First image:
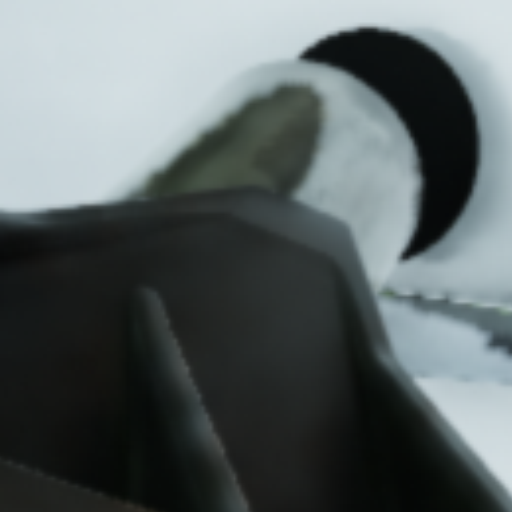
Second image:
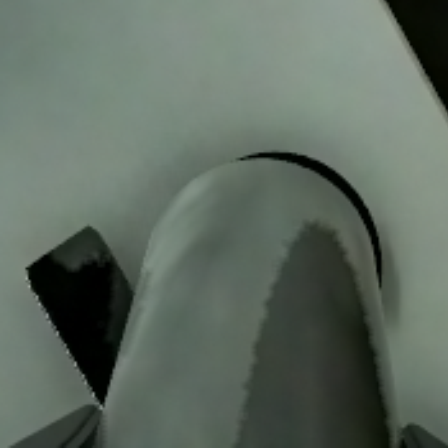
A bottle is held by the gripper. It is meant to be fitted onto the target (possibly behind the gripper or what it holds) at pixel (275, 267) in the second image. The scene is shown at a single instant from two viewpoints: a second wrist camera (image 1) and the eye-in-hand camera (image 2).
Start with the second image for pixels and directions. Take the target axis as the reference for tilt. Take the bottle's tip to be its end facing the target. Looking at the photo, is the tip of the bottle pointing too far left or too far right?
It's pointing too far right.
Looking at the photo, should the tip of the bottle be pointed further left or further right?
It should be pointed further left.
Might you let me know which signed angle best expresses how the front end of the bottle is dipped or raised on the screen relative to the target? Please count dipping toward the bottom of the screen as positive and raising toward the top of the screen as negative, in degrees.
-18°
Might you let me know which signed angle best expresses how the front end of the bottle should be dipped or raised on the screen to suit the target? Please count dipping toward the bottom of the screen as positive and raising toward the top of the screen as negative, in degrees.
+18°
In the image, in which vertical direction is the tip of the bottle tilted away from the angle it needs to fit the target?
Up
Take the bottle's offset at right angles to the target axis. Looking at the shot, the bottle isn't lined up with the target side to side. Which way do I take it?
Right
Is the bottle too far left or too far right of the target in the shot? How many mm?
Left, 5 mm
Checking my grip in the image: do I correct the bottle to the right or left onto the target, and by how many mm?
Right, 5 mm
